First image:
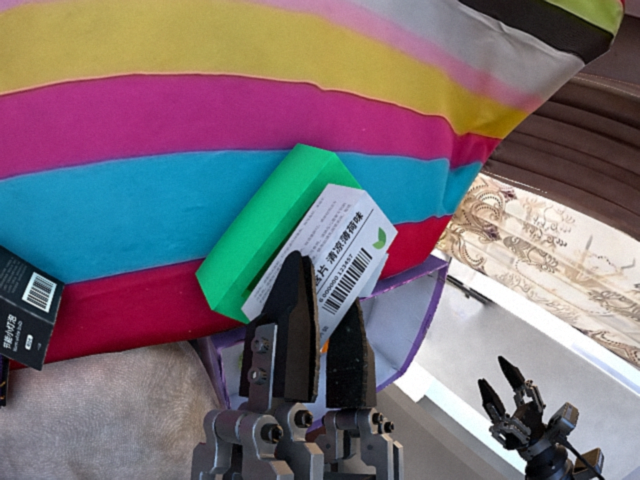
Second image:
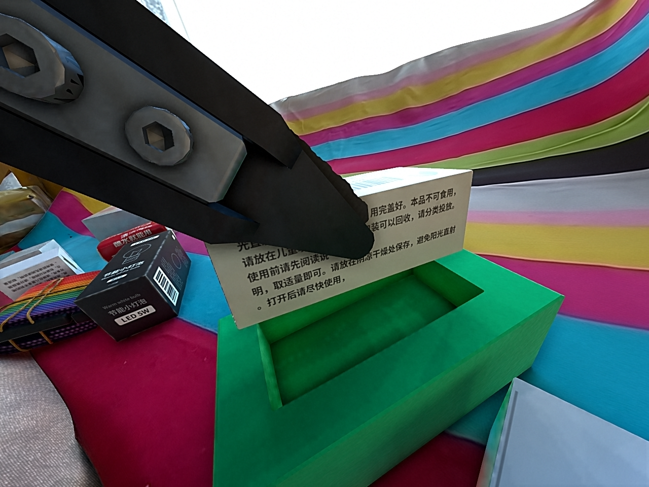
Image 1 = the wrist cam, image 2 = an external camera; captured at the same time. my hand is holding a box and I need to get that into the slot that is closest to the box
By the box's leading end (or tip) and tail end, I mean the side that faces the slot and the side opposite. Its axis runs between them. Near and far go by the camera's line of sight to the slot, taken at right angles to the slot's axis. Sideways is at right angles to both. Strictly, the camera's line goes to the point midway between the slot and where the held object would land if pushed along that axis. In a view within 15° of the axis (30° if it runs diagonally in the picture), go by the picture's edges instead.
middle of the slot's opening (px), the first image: [302, 255]
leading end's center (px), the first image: [306, 261]
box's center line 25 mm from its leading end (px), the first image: [337, 279]
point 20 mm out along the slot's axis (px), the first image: [322, 272]
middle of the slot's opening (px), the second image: [362, 306]
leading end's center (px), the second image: [343, 262]
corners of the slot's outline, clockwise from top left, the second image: [255, 319], [412, 247], [486, 291], [271, 413]
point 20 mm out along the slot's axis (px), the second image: [354, 261]
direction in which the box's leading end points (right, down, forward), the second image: [0.14, 0.91, 0.40]
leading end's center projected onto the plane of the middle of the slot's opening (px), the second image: [349, 291]
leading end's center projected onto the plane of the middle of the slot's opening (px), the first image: [292, 248]

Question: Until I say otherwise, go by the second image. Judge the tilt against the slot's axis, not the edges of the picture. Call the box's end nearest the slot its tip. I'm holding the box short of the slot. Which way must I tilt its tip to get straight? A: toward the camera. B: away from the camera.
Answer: B

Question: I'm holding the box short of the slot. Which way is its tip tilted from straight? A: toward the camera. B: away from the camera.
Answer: A

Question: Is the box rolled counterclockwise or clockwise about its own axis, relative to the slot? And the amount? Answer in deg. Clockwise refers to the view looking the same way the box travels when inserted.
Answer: clockwise, 0.8°

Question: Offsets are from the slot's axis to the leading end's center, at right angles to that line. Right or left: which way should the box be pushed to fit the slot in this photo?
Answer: It should be pushed to the right.

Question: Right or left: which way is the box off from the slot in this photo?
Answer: It's off to the left.

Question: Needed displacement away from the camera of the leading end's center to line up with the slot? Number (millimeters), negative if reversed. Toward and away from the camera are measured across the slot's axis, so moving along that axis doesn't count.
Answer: -8.0

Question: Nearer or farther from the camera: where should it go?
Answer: nearer

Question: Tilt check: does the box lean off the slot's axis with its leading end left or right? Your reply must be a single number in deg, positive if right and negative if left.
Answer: -4.0

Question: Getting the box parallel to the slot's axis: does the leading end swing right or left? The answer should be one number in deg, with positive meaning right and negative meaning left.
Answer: 4.0
